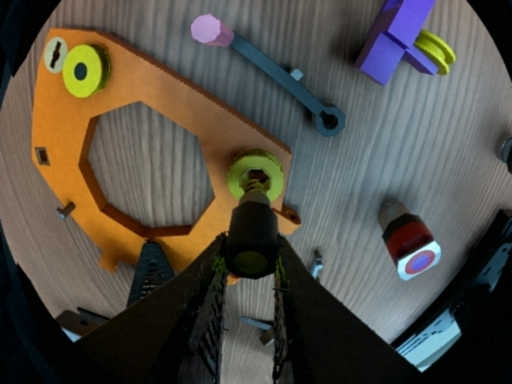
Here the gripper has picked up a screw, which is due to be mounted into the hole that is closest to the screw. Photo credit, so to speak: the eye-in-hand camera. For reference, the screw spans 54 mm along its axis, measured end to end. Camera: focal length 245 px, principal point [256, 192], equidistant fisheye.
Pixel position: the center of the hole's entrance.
[255, 182]

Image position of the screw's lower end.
[255, 187]

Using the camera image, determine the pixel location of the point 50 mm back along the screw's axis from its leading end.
[251, 256]

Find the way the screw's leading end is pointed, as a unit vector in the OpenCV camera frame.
[0.03, -0.54, 0.84]

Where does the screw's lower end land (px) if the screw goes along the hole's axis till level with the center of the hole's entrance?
[256, 177]

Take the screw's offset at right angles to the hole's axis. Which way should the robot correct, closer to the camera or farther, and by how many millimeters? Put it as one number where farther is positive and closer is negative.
+3.2 mm

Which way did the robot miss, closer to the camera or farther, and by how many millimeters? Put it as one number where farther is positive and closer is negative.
-3.2 mm

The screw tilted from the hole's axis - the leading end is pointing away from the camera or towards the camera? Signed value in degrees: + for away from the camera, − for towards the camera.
-1

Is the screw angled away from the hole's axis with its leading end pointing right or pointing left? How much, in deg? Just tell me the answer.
left, 1°
